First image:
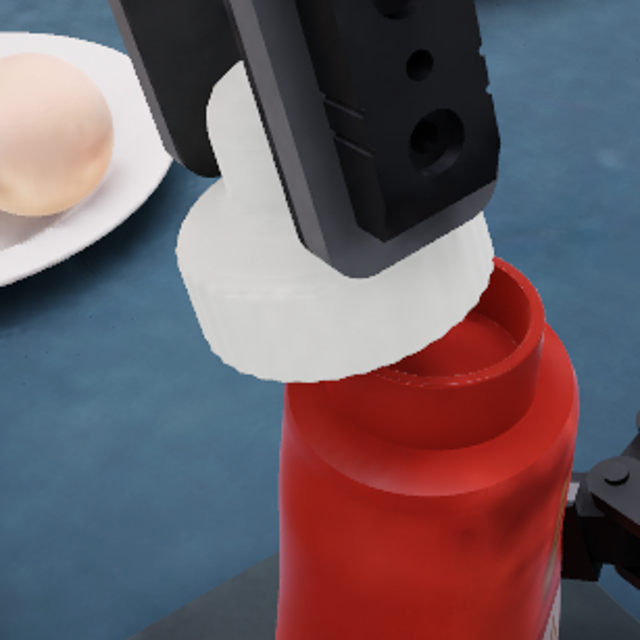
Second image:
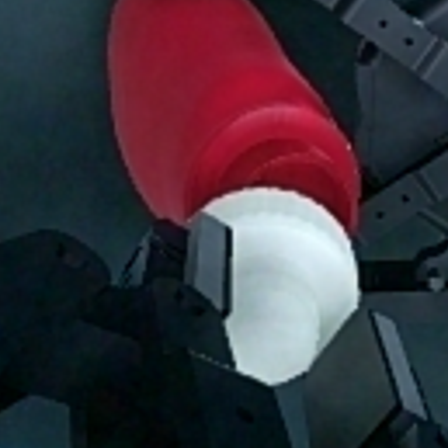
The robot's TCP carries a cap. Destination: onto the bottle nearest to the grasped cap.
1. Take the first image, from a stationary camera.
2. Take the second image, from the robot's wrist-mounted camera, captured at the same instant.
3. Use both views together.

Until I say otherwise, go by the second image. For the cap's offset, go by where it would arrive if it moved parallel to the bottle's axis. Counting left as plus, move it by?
-9.3 mm
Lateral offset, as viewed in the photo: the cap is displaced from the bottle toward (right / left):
Left
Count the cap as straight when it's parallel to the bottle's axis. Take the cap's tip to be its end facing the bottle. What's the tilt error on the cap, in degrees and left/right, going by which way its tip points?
14.9° right
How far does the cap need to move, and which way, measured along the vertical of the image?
8.1 mm toward the top
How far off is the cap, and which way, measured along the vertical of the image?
8.1 mm toward the bottom
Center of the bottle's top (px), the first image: (432, 307)
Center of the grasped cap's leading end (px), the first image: (344, 284)
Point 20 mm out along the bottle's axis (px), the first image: (437, 185)
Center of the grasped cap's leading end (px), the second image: (262, 273)
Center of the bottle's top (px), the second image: (294, 220)
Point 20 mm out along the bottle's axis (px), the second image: (325, 256)
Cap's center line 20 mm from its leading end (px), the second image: (264, 320)
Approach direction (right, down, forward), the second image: [-0.27, -0.26, 0.93]
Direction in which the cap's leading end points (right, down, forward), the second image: [-0.01, -0.28, 0.96]
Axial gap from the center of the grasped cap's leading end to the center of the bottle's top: 7.5 mm
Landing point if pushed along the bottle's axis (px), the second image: (252, 259)
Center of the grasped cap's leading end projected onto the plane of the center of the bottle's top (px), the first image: (345, 327)
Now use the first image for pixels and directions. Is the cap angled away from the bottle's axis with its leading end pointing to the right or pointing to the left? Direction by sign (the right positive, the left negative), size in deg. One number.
14.4
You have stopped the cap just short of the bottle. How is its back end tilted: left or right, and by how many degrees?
Left, 14.4°
